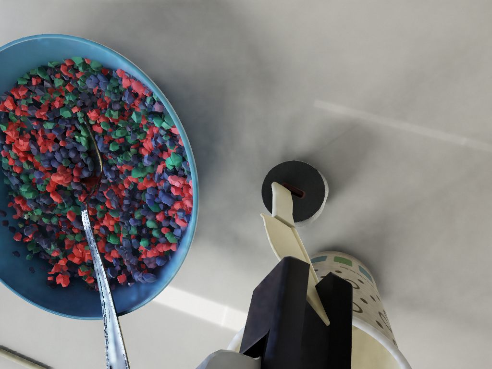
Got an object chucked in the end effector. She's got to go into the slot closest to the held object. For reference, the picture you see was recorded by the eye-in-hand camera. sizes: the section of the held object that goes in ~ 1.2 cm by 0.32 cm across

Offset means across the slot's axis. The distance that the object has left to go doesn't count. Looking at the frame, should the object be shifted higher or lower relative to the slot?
Lower
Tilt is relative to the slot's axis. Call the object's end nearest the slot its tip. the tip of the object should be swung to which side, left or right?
right
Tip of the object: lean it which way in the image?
Right
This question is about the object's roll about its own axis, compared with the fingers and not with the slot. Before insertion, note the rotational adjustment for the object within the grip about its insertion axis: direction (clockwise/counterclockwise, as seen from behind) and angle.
Counterclockwise, 5°
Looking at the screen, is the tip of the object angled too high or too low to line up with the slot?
Too high
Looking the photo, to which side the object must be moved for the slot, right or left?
Right
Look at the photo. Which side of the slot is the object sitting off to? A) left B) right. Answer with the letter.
A
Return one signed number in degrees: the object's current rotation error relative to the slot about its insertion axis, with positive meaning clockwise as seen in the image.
6
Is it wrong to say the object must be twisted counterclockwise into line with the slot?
No
